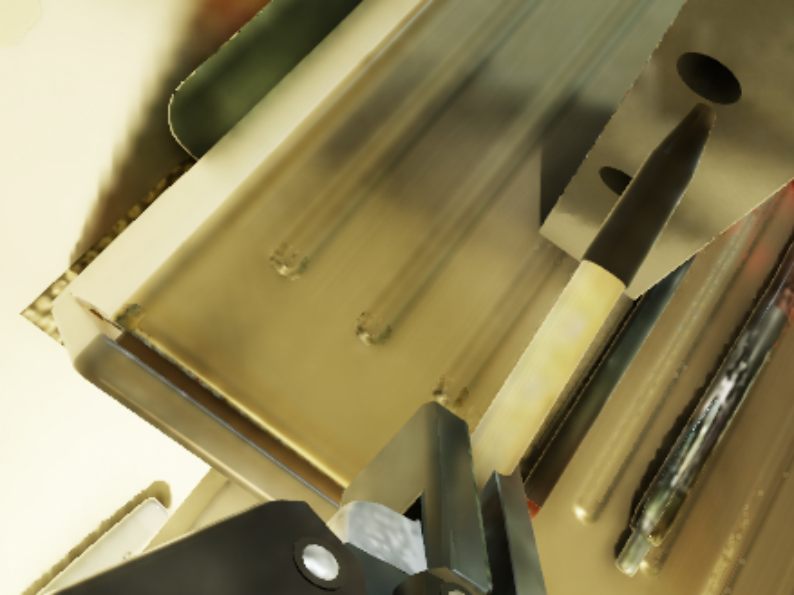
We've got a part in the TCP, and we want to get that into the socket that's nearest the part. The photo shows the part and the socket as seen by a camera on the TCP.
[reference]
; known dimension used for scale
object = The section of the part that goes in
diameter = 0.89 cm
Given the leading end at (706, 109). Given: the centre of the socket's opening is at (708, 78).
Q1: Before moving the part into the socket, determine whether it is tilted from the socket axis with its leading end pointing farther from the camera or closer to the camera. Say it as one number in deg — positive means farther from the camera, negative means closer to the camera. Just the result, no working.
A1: -8
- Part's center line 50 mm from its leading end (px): (548, 362)
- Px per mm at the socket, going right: 5.7
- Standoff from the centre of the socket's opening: 5 mm
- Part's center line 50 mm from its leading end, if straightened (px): (546, 352)
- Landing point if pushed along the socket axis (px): (720, 88)
